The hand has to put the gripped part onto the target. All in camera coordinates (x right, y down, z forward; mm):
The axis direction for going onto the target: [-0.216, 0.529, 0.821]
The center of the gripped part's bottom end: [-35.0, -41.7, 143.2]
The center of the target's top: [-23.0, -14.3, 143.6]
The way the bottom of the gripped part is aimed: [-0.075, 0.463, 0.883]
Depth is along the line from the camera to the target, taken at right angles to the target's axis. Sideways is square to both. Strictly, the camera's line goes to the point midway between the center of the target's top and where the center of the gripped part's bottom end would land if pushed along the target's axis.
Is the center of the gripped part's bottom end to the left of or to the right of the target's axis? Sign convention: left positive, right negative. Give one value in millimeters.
+13.8
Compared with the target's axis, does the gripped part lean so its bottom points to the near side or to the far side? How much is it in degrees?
far side, 5°
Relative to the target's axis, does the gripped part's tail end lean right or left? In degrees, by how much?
left, 8°
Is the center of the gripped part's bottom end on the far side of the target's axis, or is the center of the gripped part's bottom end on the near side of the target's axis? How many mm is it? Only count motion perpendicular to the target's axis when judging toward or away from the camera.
far side, 23.6 mm
